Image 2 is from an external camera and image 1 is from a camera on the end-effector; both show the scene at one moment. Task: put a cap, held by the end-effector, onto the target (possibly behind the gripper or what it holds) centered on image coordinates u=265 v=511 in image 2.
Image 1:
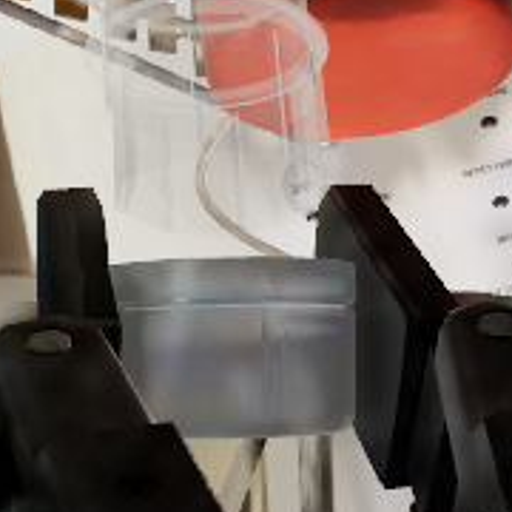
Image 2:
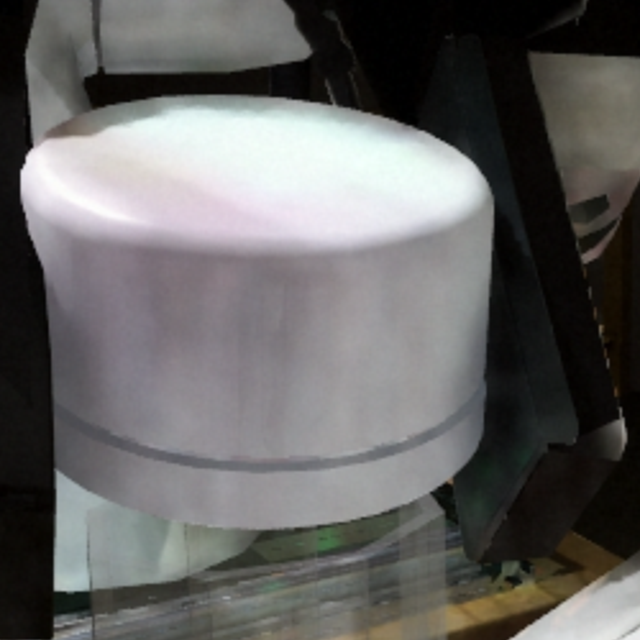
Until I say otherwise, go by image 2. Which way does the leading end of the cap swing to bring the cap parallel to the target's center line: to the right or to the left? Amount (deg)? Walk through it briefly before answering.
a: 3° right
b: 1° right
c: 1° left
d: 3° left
Leading end at [265, 409]
10 mm back along its center line: [267, 287]
If it were straight, that would be at [259, 275]
The difference has a component of 7.6 px to the right
At about 14.78 px/mm, that's 7.6 / 14.78 = 0.5 mm
Its rear end leans asin(0.5 / 10) = 3° that way, so its leading end points to the left
Answer: a
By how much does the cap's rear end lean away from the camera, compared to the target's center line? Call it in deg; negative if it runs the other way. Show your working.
If it were straight, the cap would be seen about 75° from end-on
It's seen about 60° from end-on
Its rear end leans 75 - 60 = 15° nearer to the camera, so its leading end points further from the camera
Answer: -15
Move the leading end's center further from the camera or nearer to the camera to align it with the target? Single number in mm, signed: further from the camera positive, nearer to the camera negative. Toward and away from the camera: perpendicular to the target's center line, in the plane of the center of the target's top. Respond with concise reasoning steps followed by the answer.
Image 2: leading end at [265, 409], target at [265, 511]
Image 1: leading end at [224, 267], target at [221, 196]
Let g be the gap along the axis, d the offset away from image 2's camera, and s the offset to the right in image 2
s ≈ 0.3 mm
In image 2 it looks 7.4 mm out along the axis: 0.94 g + 0.33 d = 7.4
In image 1 it looks 8.3 mm out along the axis: 0.92 g - 0.37 d + 0.12 s = 8.3
Solving: g = 8.4 mm, d = -1.5 mm
Answer: 1.5
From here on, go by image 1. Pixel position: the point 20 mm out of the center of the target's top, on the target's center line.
[231, 358]
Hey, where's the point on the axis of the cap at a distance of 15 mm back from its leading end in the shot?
[226, 395]
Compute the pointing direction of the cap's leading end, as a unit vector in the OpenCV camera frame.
[0.00, -0.99, 0.11]
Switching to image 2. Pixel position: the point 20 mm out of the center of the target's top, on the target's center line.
[254, 250]
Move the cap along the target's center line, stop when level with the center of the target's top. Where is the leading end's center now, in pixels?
[269, 517]
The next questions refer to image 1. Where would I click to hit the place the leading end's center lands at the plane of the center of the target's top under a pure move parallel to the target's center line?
[220, 201]
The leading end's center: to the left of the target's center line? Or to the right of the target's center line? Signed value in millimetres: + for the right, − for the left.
-0.2
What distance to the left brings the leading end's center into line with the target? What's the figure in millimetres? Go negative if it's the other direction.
-0.2
